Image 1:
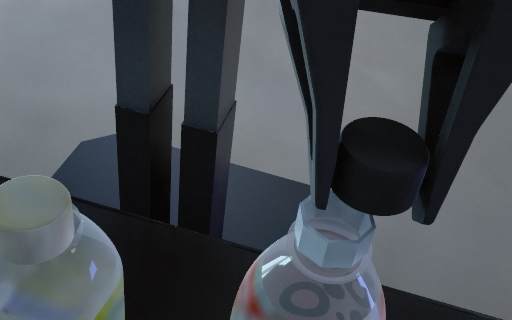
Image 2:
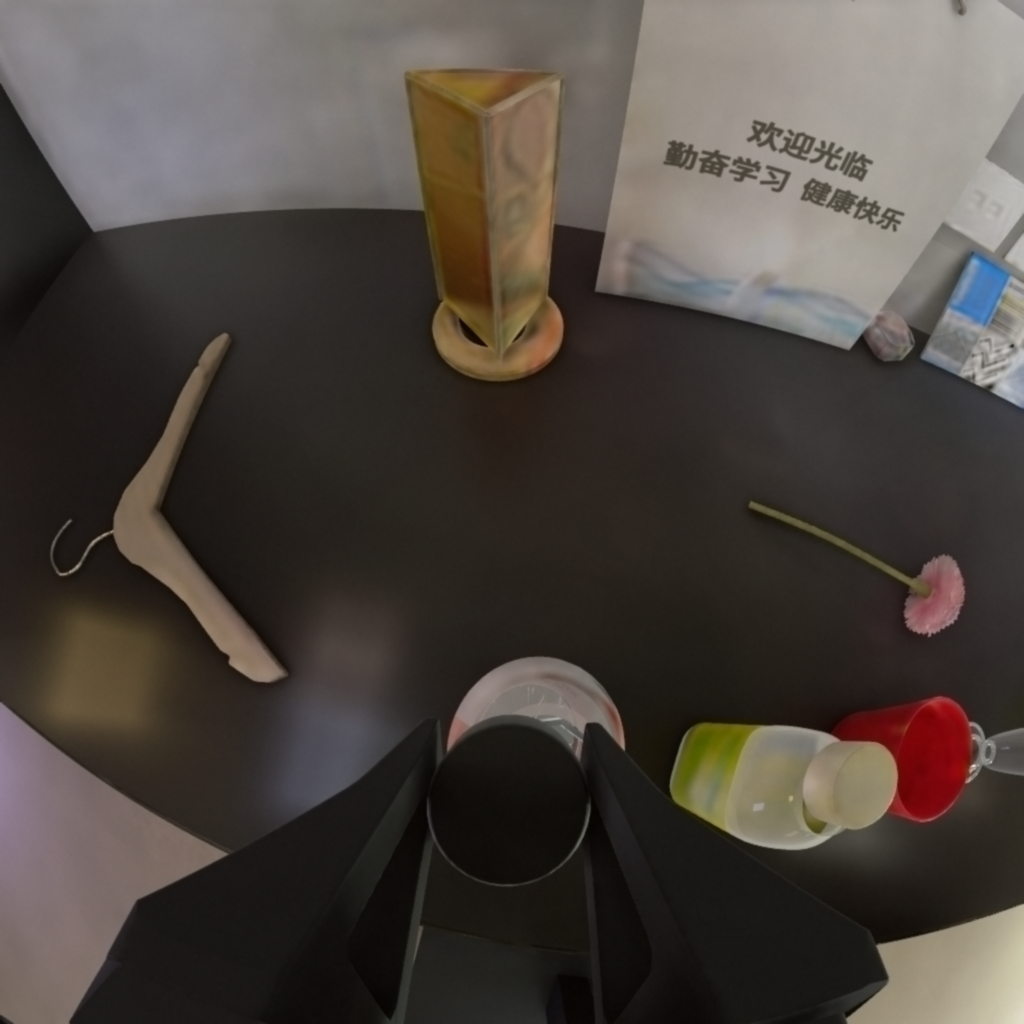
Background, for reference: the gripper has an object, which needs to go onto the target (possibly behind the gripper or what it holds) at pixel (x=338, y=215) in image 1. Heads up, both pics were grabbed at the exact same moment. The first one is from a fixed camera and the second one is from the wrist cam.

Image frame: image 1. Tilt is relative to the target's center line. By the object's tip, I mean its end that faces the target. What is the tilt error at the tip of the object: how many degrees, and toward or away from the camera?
3.9° toward the camera
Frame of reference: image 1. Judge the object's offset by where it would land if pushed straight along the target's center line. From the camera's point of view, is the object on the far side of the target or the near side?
The far side
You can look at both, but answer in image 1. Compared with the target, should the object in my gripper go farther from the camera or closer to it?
It should go closer to the camera.
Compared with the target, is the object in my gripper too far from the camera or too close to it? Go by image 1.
It's too far from the camera.
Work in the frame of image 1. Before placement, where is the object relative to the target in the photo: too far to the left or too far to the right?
It's too far to the right.
